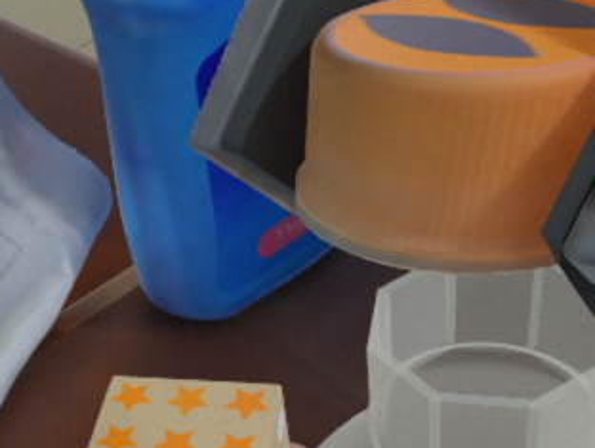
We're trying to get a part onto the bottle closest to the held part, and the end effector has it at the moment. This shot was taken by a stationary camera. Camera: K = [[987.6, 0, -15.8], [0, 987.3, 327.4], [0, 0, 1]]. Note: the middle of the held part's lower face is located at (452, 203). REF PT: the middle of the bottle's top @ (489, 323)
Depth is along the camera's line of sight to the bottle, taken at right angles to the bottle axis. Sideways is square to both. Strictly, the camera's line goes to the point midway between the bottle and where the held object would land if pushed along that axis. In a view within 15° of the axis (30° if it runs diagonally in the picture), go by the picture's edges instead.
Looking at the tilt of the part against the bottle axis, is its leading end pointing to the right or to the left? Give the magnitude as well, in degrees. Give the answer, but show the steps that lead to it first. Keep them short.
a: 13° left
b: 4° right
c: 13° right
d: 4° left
Leading end at (452, 203)
10 mm back along its center line: (462, 118)
If it were straight, that would be at (454, 127)
The difference has a component of 7.5 px to the right
At about 10.41 px/mm, that's 7.5 / 10.41 = 0.7 mm
Its rear end leans asin(0.7 / 10) = 4° that way, so its leading end points to the left
Final answer: d

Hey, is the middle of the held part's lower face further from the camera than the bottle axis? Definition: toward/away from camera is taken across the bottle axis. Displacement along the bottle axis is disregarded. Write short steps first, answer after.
Leading end at (452, 203), bottle at (489, 323)
Gap along the axis ≈ 16.6 mm
Pushed straight on, it lands at (450, 312)
Its miss has a component of 10.0 px further from the camera
Scale that way ≈ 5.59 px/mm
Offset = 10.0 / 5.59 = 1.8 mm
Final answer: yes

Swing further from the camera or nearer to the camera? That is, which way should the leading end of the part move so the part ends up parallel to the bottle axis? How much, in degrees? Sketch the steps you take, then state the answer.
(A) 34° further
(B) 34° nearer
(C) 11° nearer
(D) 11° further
Leading end at (452, 203)
10 mm back along its center line: (462, 118)
If it were straight, that would be at (454, 127)
The difference has a component of 9.8 px further from the camera
At about 5.18 px/mm, that's 9.8 / 5.18 = 1.9 mm
Its rear end leans asin(1.9 / 10) = 11° that way, so its leading end points nearer to the camera
Final answer: D
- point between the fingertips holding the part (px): (421, 231)
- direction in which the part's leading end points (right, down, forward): [0.14, 0.84, 0.52]
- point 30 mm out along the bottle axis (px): (501, 105)
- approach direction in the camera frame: [0.28, 0.73, 0.63]
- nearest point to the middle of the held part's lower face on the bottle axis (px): (495, 212)
